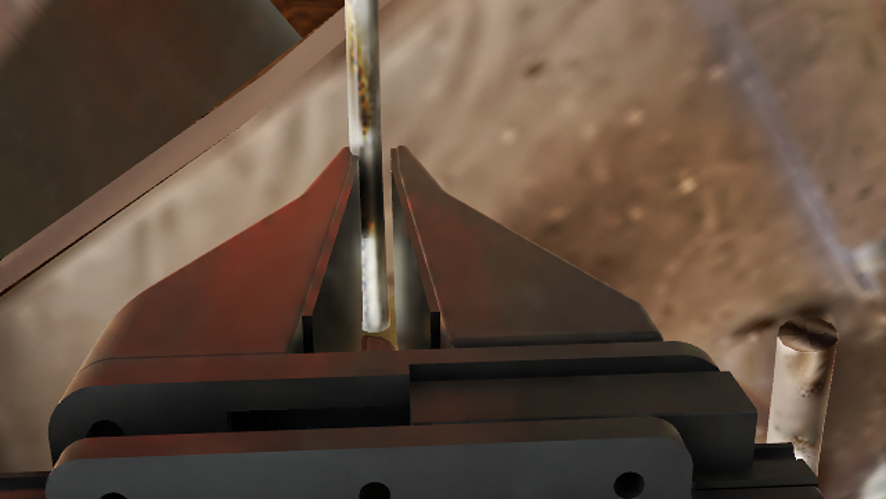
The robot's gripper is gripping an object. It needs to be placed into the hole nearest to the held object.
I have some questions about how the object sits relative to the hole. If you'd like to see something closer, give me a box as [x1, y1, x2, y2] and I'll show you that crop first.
[290, 160, 520, 390]
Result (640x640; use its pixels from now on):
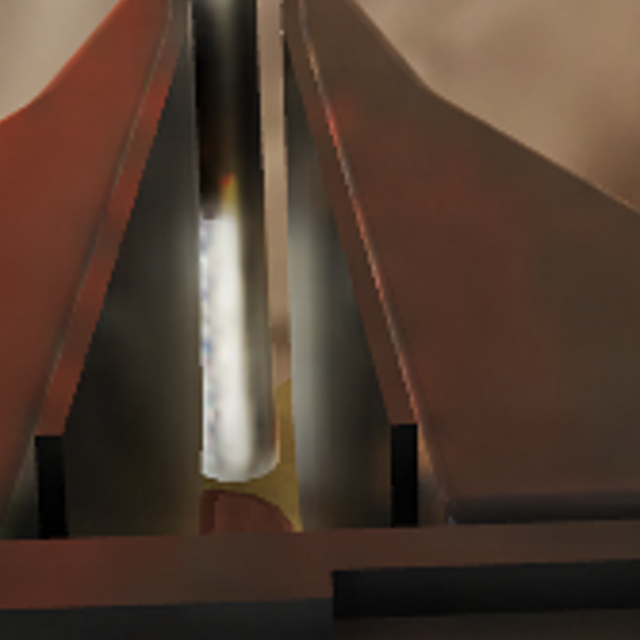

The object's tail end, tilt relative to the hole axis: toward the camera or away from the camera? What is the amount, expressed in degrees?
away, 2 degrees

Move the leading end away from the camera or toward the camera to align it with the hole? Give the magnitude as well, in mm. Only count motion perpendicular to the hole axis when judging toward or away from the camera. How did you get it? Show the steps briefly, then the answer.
Leading end at (234, 457), hole at (232, 525)
Gap along the axis ≈ 1.4 mm
Pushed straight in, it lands at (232, 475)
Its miss has a component of 48.7 px away from the camera
Scale that way ≈ 9.5 px/mm
Offset = 48.7 / 9.5 = 5.1 mm
Answer: toward, 5.1 mm

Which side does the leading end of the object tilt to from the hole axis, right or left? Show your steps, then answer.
Leading end at (234, 457)
20 mm back along its center line: (223, 178)
If it were straight, that would be at (270, 187)
The difference has a component of 47.5 px left
At about 16.61 px/mm, that's 47.5 / 16.61 = 2.9 mm
Its tail end leans asin(2.9 / 20) = 8° that way, so its leading end points right
Answer: right
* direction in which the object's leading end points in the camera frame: [0.00, 0.87, 0.49]
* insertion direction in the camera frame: [-0.14, 0.84, 0.52]
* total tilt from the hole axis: 8 degrees
